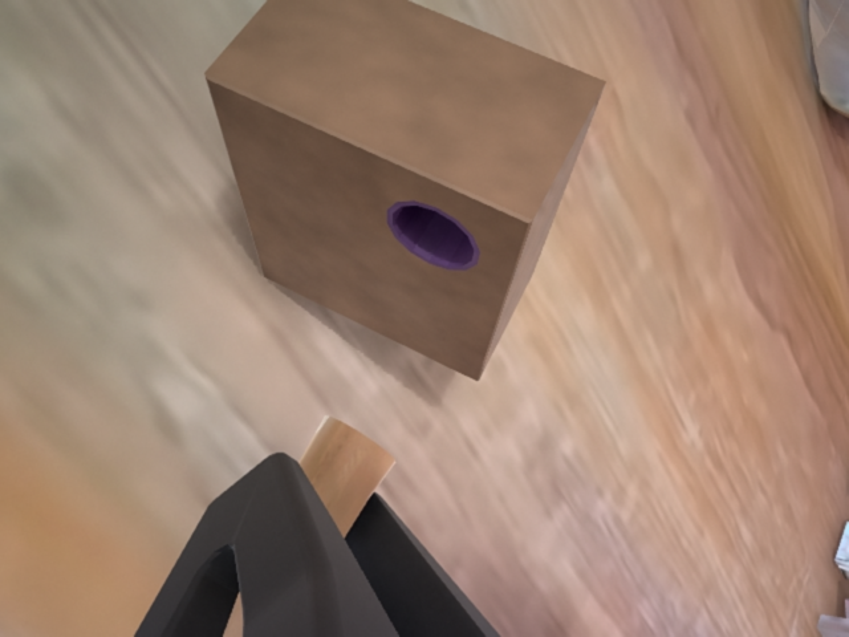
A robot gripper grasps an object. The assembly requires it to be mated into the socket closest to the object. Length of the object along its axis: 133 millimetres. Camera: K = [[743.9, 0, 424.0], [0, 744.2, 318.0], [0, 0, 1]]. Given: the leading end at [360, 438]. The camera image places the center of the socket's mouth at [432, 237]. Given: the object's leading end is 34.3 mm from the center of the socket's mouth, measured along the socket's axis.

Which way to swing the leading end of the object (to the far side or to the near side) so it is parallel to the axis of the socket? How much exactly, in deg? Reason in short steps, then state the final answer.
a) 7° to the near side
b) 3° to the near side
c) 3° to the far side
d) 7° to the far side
If it were straight, the object would be seen about 76° from end-on
It's seen about 83° from end-on
Its rear end leans 83 - 76 = 7° to the far side, so its leading end points to the near side
So: d

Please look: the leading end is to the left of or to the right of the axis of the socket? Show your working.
Leading end at [360, 438], socket at [432, 237]
Gap along the axis ≈ 34.3 mm
Pushed straight in, it lands at [464, 255]
Its miss has a component of 36.8 px right
Scale that way ≈ 6.23 px/mm
Offset = 36.8 / 6.23 = 5.9 mm
So: right

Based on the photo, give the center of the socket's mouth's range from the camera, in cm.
12.0 cm
